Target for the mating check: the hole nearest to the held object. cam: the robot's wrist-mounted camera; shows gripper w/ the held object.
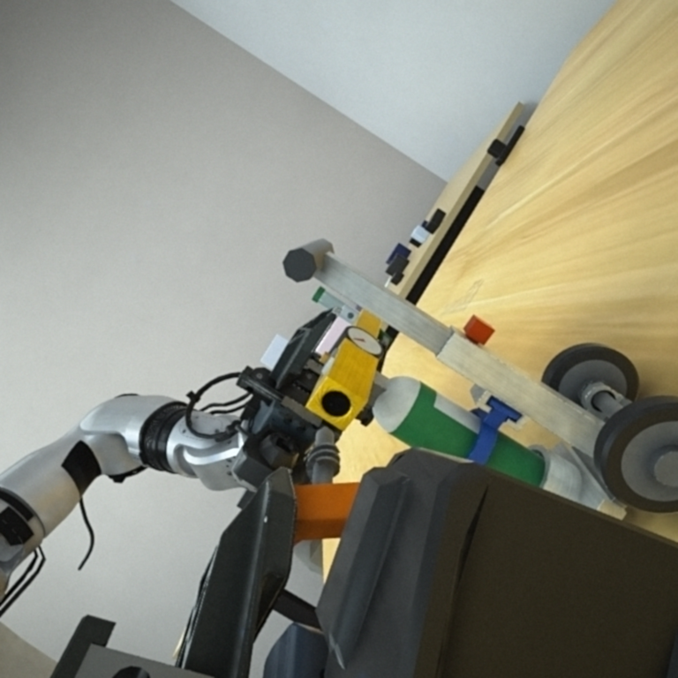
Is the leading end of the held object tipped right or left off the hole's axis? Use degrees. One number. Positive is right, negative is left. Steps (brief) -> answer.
Leading end at (325, 429)
50 mm back along its center line: (320, 525)
If it were straight, that would be at (291, 523)
The difference has a component of 28.4 px right
At about 3.32 px/mm, that's 28.4 / 3.32 = 8.6 mm
Its tail end leans asin(8.6 / 50) = 10° that way, so its leading end points left
Final answer: -10
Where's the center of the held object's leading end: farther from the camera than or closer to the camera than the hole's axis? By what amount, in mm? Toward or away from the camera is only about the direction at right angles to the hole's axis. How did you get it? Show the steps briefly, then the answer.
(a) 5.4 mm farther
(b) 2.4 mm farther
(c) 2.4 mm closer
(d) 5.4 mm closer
Leading end at (325, 429), hole at (335, 404)
Gap along the axis ≈ 15.6 mm
Pushed straight in, it lands at (332, 408)
Its miss has a component of 4.8 px farther from the camera
Scale that way ≈ 1.97 px/mm
Offset = 4.8 / 1.97 = 2.4 mm
Final answer: b
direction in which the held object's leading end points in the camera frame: [0.00, -0.41, 0.91]
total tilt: 10°
